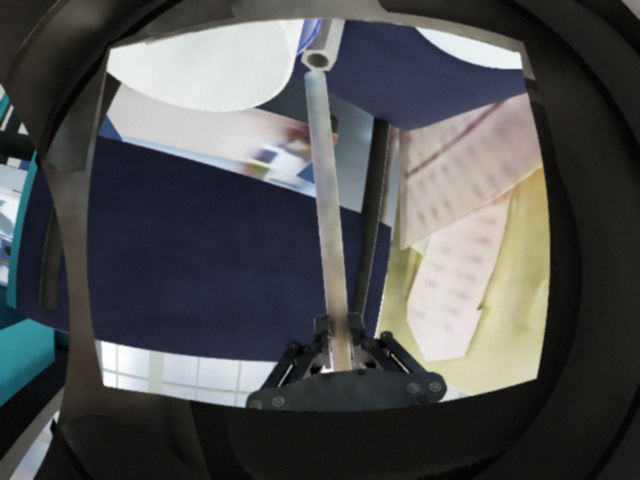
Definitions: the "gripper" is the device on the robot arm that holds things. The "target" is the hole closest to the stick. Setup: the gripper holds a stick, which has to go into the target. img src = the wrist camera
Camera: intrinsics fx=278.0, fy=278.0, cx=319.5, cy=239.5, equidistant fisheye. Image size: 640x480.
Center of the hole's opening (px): (317, 60)
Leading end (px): (314, 74)
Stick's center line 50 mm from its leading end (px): (322, 148)
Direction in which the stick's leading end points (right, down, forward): [-0.09, -0.99, -0.11]
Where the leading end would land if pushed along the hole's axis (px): (318, 61)
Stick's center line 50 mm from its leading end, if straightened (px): (298, 140)
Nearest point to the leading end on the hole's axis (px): (314, 74)

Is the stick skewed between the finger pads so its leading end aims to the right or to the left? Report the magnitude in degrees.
0°

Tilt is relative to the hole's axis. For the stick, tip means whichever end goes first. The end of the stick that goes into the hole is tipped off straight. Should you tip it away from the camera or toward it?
away

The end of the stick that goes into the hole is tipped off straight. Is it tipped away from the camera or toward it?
toward

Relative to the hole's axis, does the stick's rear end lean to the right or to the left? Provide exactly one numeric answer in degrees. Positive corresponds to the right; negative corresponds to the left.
17

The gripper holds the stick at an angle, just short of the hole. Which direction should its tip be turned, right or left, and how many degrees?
Right, 17 degrees
